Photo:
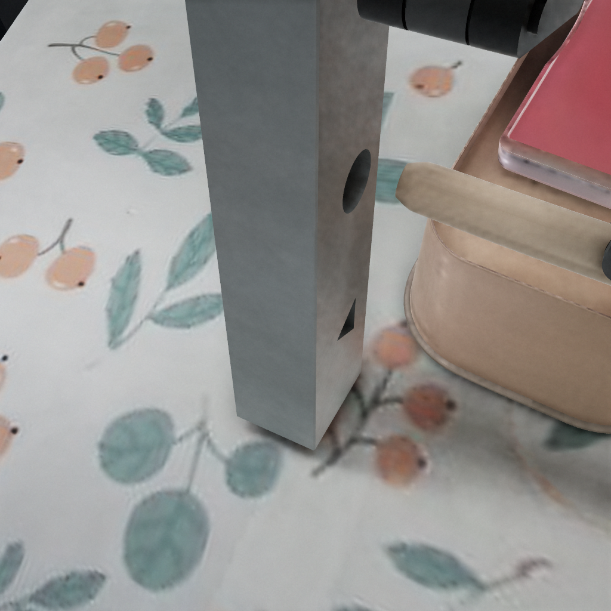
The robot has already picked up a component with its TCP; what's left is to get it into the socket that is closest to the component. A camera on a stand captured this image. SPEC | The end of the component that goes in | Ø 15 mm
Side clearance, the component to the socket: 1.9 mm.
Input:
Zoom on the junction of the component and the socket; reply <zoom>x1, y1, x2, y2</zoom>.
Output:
<zoom>220, 10, 590, 380</zoom>
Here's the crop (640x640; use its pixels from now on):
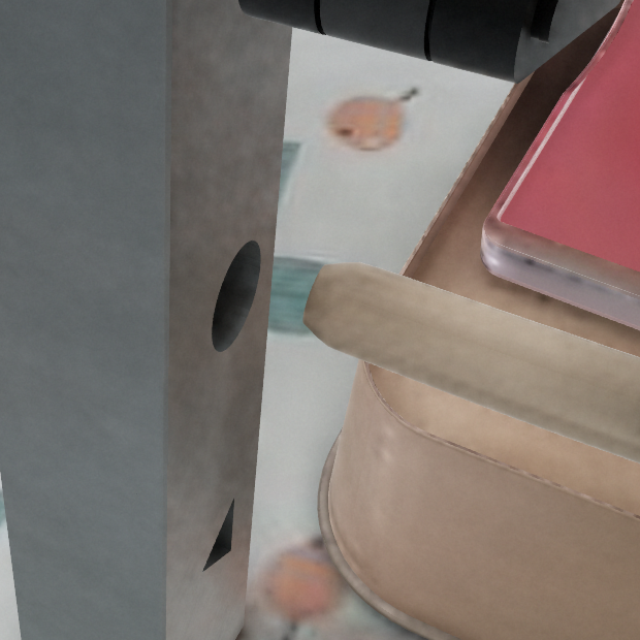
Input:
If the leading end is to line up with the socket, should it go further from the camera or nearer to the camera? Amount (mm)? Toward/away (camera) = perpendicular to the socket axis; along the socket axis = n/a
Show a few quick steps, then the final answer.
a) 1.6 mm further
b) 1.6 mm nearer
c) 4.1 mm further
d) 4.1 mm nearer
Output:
Leading end at [314, 294], socket at [236, 296]
Gap along the axis ≈ 12.0 mm
Pushed straight in, it lands at [247, 273]
Its miss has a component of 2.9 px further from the camera
Scale that way ≈ 1.84 px/mm
Offset = 2.9 / 1.84 = 1.6 mm
So: b
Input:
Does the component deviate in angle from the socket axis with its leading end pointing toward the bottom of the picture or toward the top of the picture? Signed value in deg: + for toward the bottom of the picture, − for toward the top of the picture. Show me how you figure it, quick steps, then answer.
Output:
Leading end at [314, 294]
50 mm back along its center line: [619, 401]
If it were straight, that would be at [624, 390]
The difference has a component of 11.7 px toward the bottom of the picture
At about 6.73 px/mm, that's 11.7 / 6.73 = 1.7 mm
Its rear end leans asin(1.7 / 50) = 2° that way, so its leading end points toward the top of the picture
So: -2
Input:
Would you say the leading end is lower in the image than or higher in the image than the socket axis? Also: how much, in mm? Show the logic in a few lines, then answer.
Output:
Leading end at [314, 294], socket at [236, 296]
Gap along the axis ≈ 12.0 mm
Pushed straight in, it lands at [247, 273]
Its miss has a component of 25.7 px toward the top of the picture
Scale that way ≈ 6.2 px/mm
Offset = 25.7 / 6.2 = 4.1 mm
So: 4.1 mm higher
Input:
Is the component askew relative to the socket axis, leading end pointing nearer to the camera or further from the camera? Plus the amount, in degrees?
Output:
5° nearer
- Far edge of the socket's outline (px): [252, 301]
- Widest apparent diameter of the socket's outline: 117 px
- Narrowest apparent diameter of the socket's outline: 35 px
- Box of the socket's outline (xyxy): [211, 240, 260, 352]
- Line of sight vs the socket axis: 72°
